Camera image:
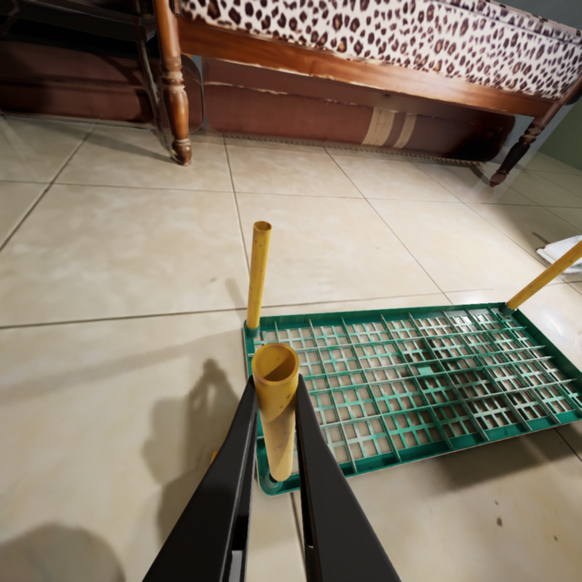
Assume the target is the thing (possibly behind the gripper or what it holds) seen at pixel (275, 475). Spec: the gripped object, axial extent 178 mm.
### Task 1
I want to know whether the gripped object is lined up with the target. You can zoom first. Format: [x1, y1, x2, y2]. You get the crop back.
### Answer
[230, 440, 330, 540]
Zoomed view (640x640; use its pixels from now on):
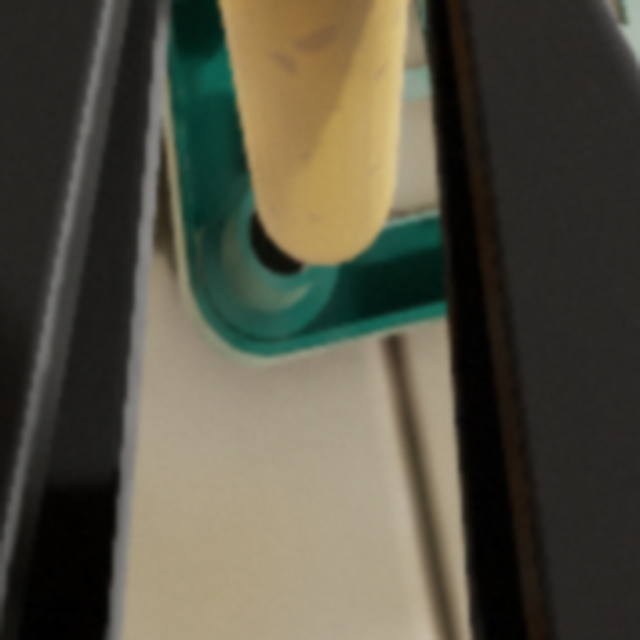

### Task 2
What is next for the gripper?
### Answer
Tilt the gripped object's rear end 9 deg to the right and 3 deg toward the bottom of the picture, pivoting on its leading end. Shift the gripped object 0.6 mm to the left and 0.7 mm toward the bottom of the picture. Then push it straight on.
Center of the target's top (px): (287, 227)
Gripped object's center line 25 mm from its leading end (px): (321, 132)
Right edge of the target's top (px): (337, 229)
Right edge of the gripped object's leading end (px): (395, 179)
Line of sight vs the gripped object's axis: 12 deg
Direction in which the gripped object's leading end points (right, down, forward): [-0.01, 0.72, 0.69]

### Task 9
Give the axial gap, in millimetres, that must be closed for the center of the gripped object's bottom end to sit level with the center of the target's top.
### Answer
Can't tell exactly when looking along the axis: roughly 32 to 64 mm. A look from the side would settle it.
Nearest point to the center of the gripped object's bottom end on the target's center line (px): (320, 185)
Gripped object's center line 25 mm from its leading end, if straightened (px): (351, 144)
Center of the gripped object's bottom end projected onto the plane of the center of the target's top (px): (291, 222)
